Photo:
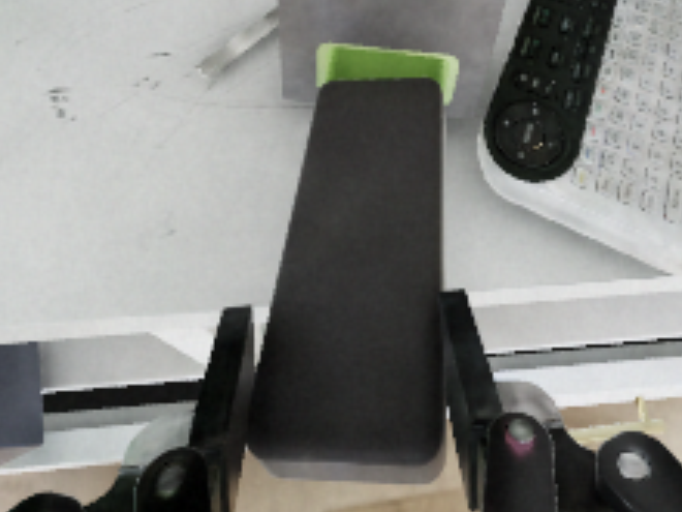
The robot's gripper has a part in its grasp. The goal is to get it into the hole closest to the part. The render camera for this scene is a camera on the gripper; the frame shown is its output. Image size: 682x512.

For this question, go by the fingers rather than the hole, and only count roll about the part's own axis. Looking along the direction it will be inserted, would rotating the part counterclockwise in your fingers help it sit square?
No
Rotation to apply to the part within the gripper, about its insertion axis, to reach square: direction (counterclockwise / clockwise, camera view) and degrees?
clockwise, 9°
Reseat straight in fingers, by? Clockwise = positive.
+9°
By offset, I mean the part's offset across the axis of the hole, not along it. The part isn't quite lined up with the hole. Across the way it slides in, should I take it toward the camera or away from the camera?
toward
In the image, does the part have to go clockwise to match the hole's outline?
Yes.
